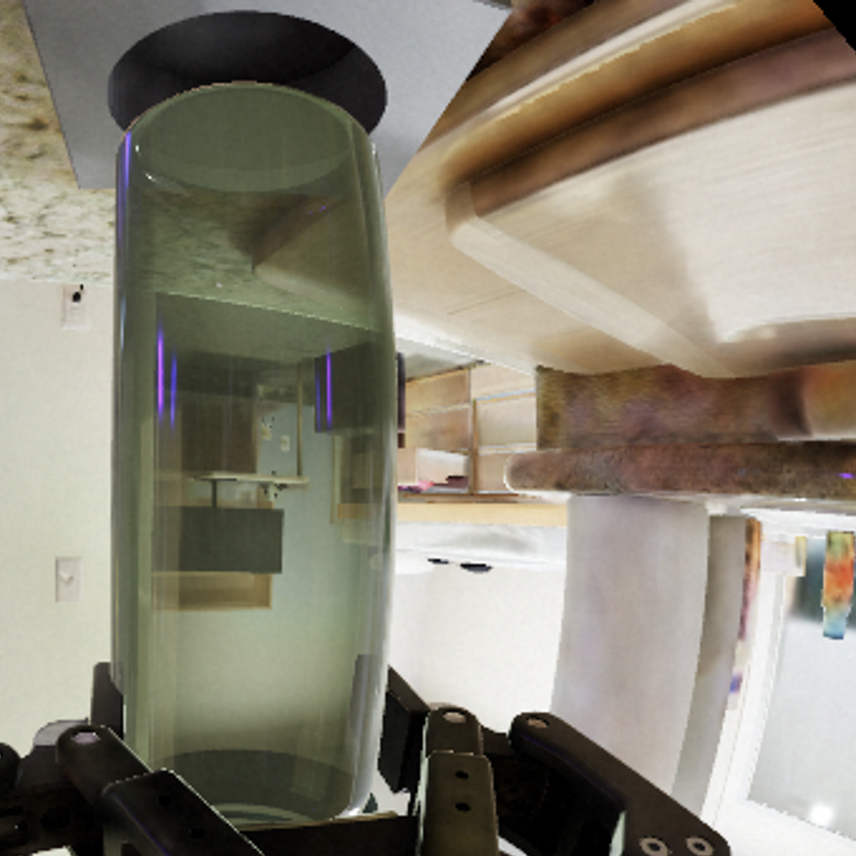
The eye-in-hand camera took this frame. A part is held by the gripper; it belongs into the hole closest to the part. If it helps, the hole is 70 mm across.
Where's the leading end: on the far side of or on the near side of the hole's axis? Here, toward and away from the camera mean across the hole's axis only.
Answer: Far side

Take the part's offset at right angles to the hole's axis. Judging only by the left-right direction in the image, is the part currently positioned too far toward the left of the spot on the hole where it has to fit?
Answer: Yes

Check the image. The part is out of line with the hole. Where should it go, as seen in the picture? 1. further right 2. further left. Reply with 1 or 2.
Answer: 1

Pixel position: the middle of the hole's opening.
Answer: (247, 102)

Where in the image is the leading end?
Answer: (246, 145)

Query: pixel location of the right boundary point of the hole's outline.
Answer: (385, 108)

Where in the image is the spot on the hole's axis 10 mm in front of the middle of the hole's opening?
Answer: (249, 132)

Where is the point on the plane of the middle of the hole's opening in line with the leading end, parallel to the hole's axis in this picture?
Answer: (245, 131)
